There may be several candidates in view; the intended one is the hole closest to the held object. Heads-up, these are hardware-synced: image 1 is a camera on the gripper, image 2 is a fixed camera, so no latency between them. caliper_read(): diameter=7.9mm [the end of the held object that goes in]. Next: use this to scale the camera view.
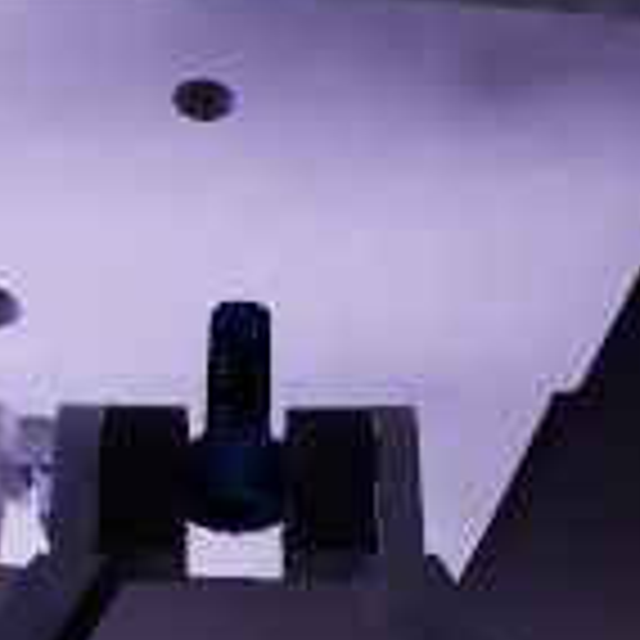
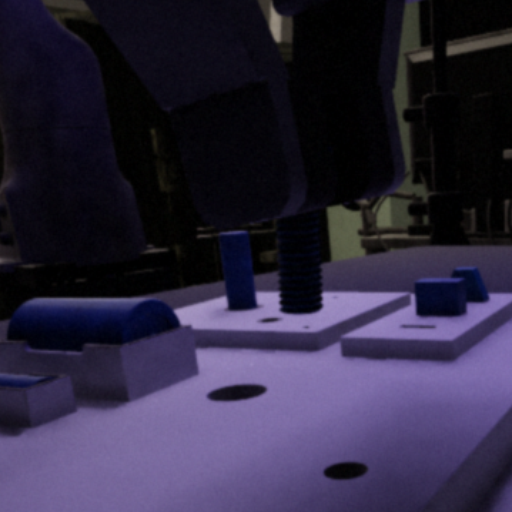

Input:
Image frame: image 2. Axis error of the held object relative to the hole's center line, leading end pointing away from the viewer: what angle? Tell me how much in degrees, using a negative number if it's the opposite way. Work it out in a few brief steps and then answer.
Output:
If it were straight, the held object would be seen about 81° from end-on
It's seen about 77° from end-on
Its back end leans 81 - 77 = 4° toward the viewer, so its leading end points away from the viewer
Answer: +4

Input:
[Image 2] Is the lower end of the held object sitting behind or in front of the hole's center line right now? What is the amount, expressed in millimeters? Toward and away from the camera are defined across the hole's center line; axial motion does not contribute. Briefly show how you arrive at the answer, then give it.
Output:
Image 2: leading end at x=301, y=309, hole at x=345, y=470
Image 1: leading end at x=240, y=315, hole at x=204, y=101
Let g be the gap along the axis, d the offset away from image 2's camera, and s the offset to the right in image 2
s ≈ -5.6 mm
In image 2 it looks 29.8 mm out along the axis: 0.93 g + 0.38 d + 0.01 s = 29.8
In image 1 it looks 7.1 mm across the axis (right is positive): -0.81 d - 0.58 s = 7.1
Solving: g = 34.0 mm, d = -4.8 mm
Answer: 4.8 mm in front

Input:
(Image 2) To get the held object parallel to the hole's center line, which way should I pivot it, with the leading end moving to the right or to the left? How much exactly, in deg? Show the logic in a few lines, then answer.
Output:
Leading end at x=301, y=309
10 mm back along its center line: x=299, y=254
If it were straight, that would be at x=295, y=253
The difference has a component of 3.6 px to the right
At about 5.67 px/mm, that's 3.6 / 5.67 = 0.6 mm
Its back end leans asin(0.6 / 10) = 3° that way, so its leading end points to the left
Answer: 3 degrees right

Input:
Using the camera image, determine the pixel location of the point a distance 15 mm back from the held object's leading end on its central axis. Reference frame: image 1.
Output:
x=237, y=416

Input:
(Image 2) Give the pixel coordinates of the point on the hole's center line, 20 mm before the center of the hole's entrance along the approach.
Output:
x=337, y=375

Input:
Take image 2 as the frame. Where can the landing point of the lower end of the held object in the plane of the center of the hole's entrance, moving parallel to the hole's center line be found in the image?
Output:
x=318, y=482

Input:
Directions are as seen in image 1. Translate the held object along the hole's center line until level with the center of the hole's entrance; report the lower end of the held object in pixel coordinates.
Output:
x=253, y=113
